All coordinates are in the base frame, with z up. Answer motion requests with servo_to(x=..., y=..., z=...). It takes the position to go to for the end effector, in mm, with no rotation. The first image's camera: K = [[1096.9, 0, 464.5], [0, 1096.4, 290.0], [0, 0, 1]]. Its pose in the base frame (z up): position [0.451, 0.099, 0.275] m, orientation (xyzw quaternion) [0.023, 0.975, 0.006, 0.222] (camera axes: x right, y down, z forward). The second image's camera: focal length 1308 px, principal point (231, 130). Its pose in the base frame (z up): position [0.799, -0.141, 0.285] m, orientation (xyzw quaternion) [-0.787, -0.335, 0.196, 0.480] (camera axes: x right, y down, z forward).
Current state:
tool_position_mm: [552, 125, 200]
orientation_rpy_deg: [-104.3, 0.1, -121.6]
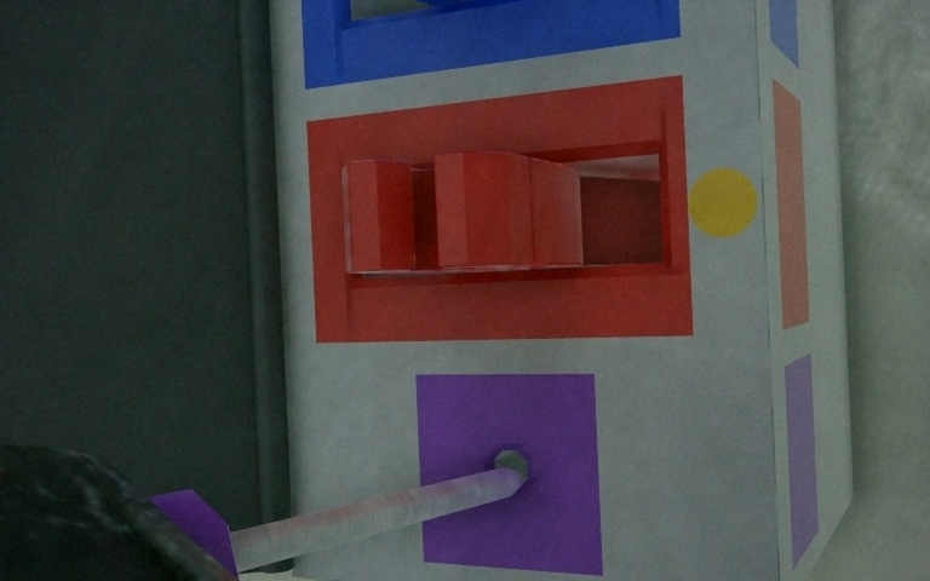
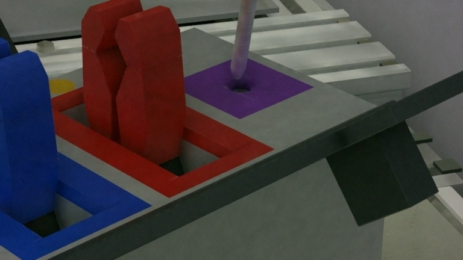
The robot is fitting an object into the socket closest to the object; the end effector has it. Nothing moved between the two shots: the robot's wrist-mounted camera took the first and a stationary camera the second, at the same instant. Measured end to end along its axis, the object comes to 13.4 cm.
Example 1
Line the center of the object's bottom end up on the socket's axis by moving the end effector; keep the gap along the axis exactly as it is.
servo_to(x=555, y=124, z=200)
